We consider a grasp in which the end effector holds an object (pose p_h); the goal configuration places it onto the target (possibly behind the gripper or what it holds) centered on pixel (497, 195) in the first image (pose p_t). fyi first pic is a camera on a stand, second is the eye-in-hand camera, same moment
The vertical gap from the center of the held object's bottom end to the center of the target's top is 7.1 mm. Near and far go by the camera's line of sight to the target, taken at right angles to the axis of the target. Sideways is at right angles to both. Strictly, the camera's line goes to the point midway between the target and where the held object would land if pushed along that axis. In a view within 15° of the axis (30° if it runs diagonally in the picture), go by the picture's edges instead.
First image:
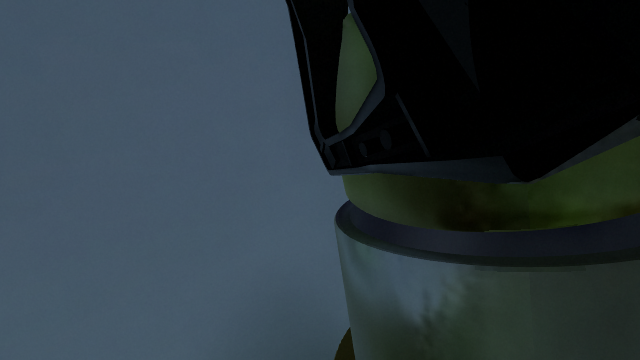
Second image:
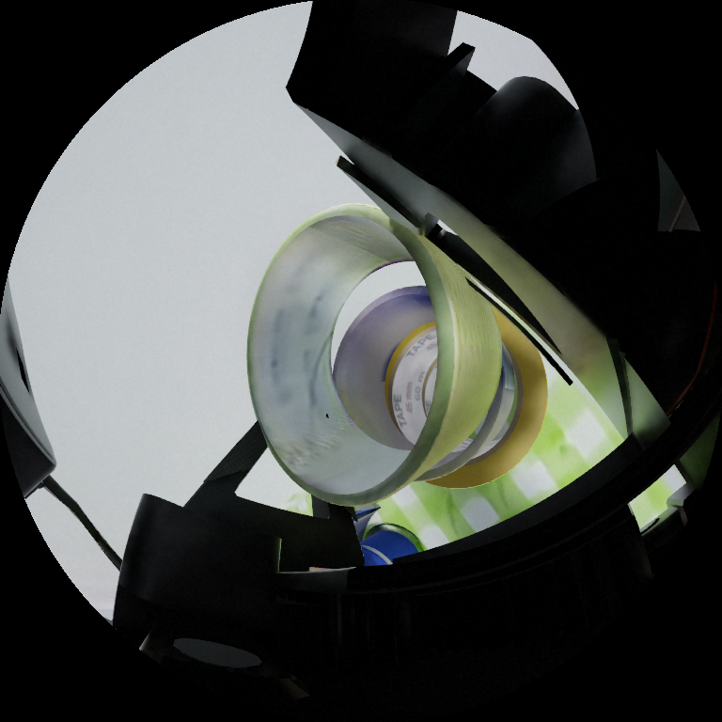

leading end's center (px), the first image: (493, 161)
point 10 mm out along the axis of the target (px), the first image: (494, 157)
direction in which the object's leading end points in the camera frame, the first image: [0.22, 0.93, 0.28]
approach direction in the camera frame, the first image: [0.16, 0.97, 0.17]
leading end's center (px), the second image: (395, 355)
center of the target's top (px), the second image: (401, 381)
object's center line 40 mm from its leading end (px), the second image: (312, 354)
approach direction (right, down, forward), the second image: [0.64, 0.13, 0.75]
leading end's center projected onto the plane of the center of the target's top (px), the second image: (404, 358)
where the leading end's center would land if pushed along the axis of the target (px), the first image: (495, 186)
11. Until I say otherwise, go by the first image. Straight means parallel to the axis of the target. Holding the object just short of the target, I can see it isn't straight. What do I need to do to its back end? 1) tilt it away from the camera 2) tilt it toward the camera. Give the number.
1
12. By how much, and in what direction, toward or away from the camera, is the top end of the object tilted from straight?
7.8° toward the camera
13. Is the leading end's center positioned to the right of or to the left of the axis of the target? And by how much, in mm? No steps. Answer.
left, 0.2 mm
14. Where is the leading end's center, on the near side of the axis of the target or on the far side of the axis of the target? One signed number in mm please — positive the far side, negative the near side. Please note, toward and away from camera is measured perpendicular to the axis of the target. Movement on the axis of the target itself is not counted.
9.9
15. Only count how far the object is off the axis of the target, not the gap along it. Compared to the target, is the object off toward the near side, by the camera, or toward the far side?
Toward the far side, 9.9 mm.
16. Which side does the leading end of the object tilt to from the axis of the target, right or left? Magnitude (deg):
right, 0.9°
